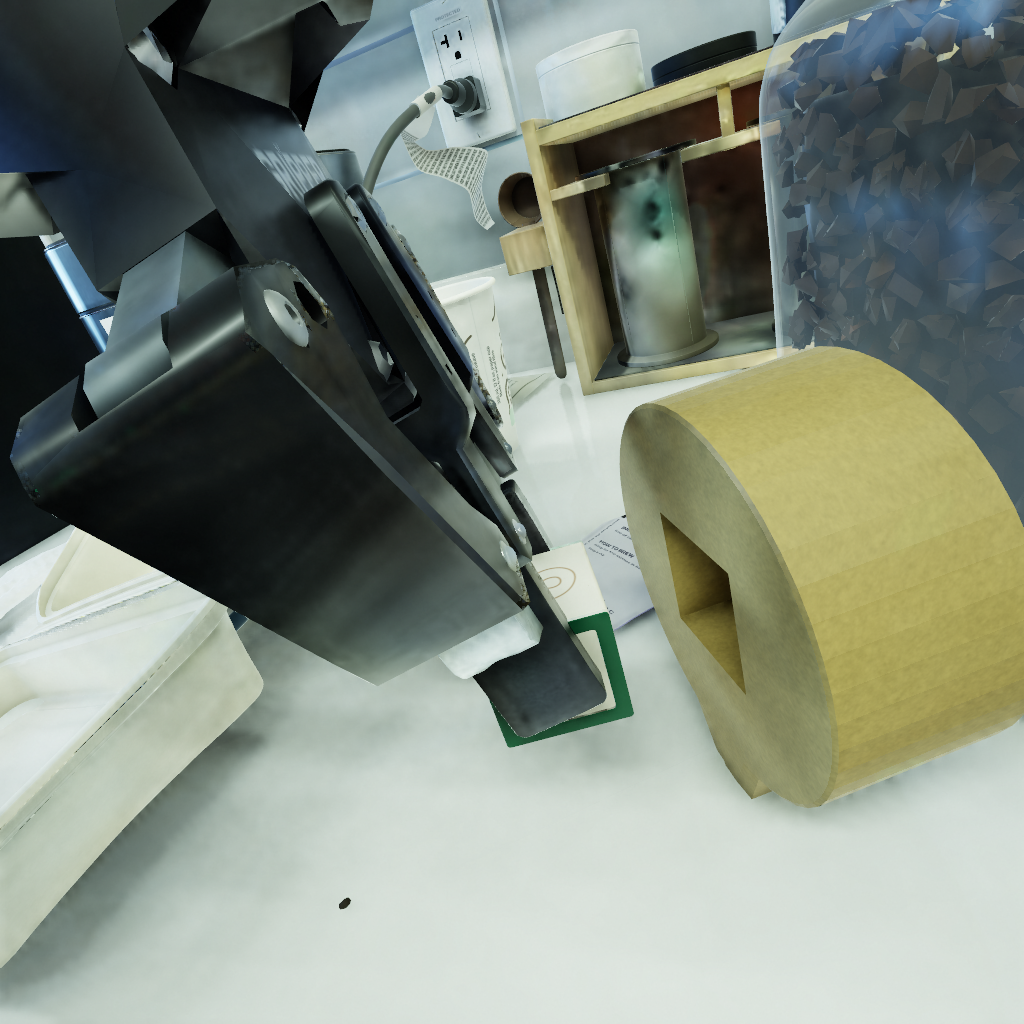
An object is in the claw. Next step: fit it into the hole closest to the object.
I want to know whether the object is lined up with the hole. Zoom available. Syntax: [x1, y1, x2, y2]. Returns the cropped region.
[370, 380, 790, 800]
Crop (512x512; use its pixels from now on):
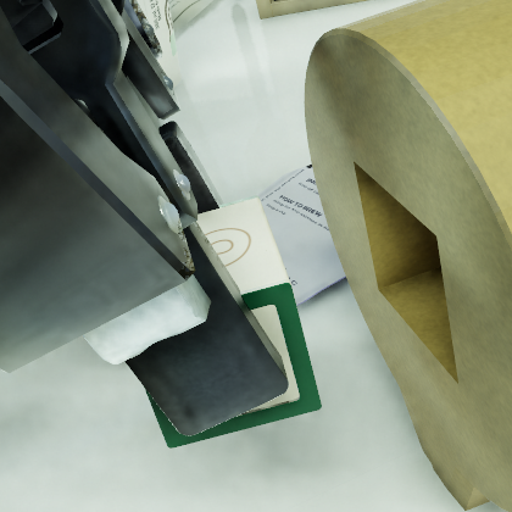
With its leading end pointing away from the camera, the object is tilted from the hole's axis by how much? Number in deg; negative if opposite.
-7
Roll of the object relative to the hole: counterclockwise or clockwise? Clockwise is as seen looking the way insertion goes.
clockwise
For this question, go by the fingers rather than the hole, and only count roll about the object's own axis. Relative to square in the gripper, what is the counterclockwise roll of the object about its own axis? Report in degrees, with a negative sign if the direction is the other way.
-1
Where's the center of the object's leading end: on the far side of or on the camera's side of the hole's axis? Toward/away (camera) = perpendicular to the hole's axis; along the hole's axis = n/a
camera's side
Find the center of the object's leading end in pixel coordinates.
x=289, y=296
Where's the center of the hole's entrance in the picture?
x=403, y=266
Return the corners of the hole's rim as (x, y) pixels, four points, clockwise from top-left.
x=353, y=160, x=436, y=236, x=458, y=384, x=378, y=289
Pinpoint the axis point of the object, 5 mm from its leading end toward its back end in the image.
x=264, y=303
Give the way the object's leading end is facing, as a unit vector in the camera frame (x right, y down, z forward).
[0.96, -0.27, -0.05]
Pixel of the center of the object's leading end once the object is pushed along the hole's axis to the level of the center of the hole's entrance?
x=403, y=254
